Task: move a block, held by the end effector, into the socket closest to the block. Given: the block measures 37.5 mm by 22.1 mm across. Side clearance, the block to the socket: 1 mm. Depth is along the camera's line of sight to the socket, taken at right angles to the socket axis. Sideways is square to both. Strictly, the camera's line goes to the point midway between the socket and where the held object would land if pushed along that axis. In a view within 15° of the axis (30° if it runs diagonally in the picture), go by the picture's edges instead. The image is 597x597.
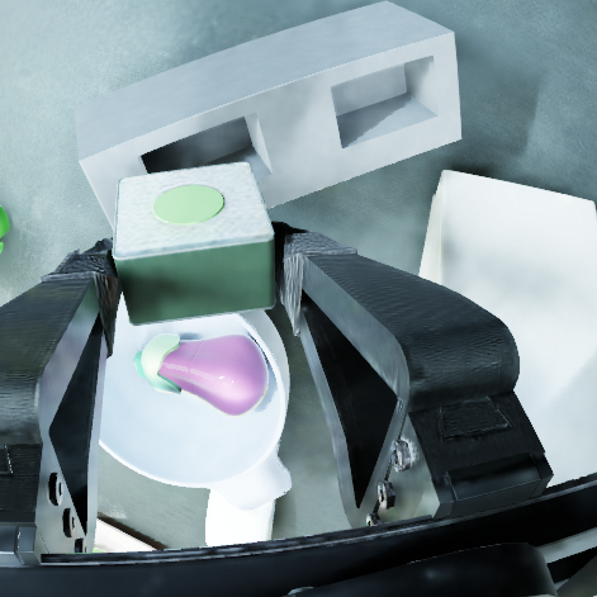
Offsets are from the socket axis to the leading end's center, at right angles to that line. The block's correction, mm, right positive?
10 mm
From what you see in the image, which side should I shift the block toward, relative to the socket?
The right
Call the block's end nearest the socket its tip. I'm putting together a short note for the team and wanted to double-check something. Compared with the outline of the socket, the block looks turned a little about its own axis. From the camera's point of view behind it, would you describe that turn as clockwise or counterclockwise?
Clockwise
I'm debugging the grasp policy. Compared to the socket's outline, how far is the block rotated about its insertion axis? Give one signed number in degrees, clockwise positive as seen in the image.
11.1°
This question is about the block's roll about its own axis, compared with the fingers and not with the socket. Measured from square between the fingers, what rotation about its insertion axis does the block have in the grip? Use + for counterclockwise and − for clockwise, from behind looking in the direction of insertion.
4.6°
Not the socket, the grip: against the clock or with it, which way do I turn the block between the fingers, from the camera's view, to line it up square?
with
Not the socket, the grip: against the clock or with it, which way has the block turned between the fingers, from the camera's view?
against
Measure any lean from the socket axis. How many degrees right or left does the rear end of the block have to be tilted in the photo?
7.2° right.
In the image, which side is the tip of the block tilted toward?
Right
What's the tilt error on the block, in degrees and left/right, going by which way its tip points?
7.2° right
